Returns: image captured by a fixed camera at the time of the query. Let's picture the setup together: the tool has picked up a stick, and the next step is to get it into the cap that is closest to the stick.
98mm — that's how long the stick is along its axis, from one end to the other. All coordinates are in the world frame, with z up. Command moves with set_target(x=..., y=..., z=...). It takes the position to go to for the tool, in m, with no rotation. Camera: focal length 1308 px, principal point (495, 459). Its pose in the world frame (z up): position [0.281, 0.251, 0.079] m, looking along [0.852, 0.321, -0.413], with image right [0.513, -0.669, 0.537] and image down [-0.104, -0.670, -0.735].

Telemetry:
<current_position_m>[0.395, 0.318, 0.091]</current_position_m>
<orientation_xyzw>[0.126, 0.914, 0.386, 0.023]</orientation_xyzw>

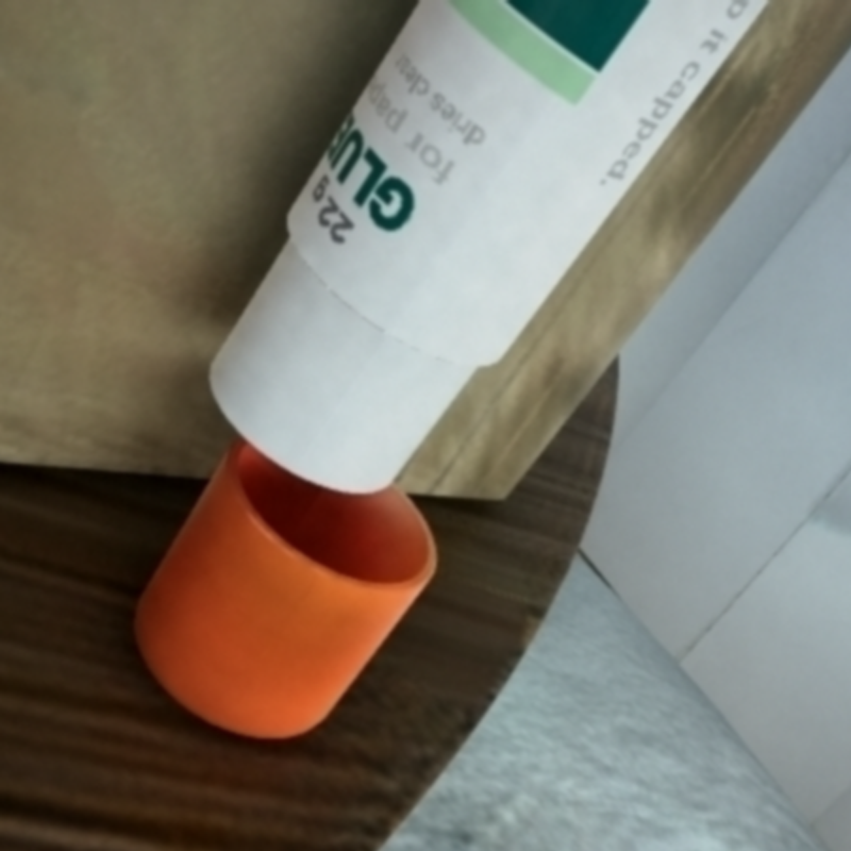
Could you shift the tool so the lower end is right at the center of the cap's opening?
set_target(x=0.397, y=0.310, z=0.085)
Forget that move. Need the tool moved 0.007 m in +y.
set_target(x=0.395, y=0.325, z=0.091)
